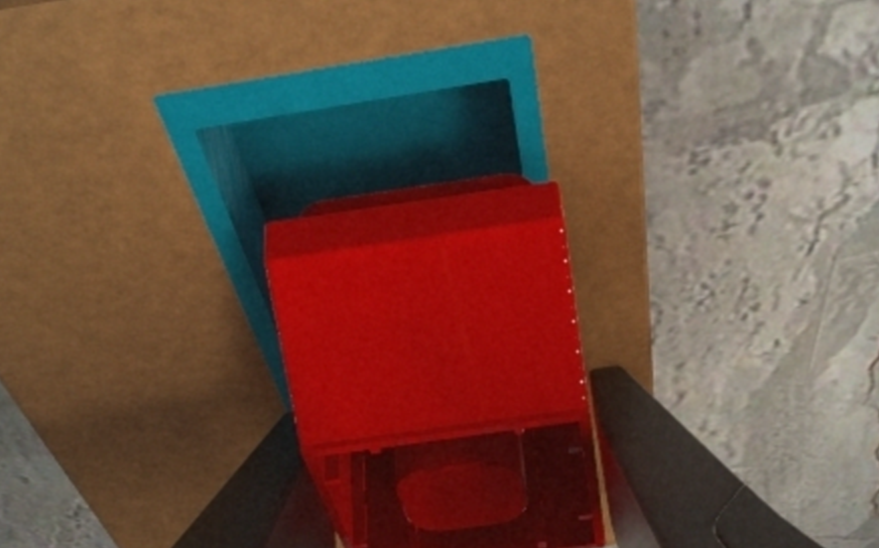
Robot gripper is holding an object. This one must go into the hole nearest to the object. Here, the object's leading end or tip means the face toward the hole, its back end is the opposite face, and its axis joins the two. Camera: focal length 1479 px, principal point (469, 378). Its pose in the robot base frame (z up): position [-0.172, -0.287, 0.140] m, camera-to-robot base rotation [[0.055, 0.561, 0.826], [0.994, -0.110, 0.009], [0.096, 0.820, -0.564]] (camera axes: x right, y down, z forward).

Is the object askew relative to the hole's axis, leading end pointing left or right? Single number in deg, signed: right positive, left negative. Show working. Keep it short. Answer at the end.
Leading end at (449, 337)
20 mm back along its center line: (461, 474)
If it were straight, that would be at (464, 473)
The difference has a component of 3.4 px left
At about 8.47 px/mm, that's 3.4 / 8.47 = 0.4 mm
Its back end leans asin(0.4 / 20) = 1° that way, so its leading end points right
Final answer: +1
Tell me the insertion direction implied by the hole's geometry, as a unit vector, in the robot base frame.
[0.00, 0.00, -1.00]
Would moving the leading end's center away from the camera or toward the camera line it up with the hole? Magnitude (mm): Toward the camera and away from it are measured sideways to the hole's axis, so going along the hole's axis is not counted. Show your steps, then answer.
Leading end at (449, 337), hole at (402, 292)
Gap along the axis ≈ 1.2 mm
Pushed straight in, it lands at (448, 329)
Its miss has a component of 40.8 px away from the camera
Scale that way ≈ 4.87 px/mm
Offset = 40.8 / 4.87 = 8.4 mm
Final answer: 8.4 mm toward
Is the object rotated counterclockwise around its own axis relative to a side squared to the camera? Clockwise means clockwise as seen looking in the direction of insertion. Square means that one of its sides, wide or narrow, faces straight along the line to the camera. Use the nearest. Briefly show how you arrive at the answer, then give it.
Across its leading end, its midline runs from (345, 351) to (555, 322)
Square to the camera, that would run from (343, 345) to (555, 328)
So it's rolled about 5° counterclockwise
Final answer: yes
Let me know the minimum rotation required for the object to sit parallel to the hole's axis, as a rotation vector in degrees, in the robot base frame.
[-1, 0, 0]
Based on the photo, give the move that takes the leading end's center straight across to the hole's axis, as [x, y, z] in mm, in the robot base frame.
[-8.5, -5.1, 0.0]
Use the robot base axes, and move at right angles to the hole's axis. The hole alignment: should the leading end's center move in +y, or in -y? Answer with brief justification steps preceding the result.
Move right ≈ -5.2 mm, along [0.02, 1.00, 0.00]
Move away from the camera ≈ -8.4 mm, along [1.00, -0.02, 0.00]
y: -5.2 × 1.0 + -8.4 × -0.02 = -5.0 mm
Final answer: -y
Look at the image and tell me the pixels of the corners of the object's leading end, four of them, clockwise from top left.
(291, 201), (532, 166), (572, 442), (386, 467)
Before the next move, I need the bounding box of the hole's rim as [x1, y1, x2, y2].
[193, 77, 558, 450]
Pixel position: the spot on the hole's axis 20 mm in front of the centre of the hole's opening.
(414, 431)
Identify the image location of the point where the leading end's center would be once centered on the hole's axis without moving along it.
(403, 300)
